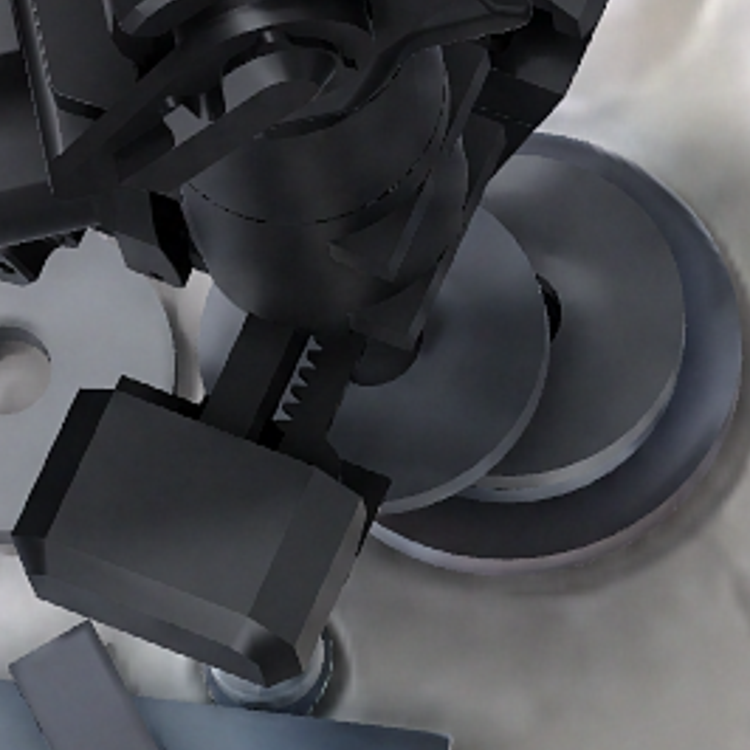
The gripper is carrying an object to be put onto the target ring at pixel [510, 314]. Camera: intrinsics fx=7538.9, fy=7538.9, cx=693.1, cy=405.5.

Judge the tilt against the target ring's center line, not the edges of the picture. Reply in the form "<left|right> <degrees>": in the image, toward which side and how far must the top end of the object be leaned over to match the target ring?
right 5

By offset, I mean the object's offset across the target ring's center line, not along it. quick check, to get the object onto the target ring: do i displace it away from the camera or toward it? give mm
away from the camera, 6 mm

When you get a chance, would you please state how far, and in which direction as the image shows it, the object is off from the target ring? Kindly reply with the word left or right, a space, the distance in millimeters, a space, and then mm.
left 29 mm
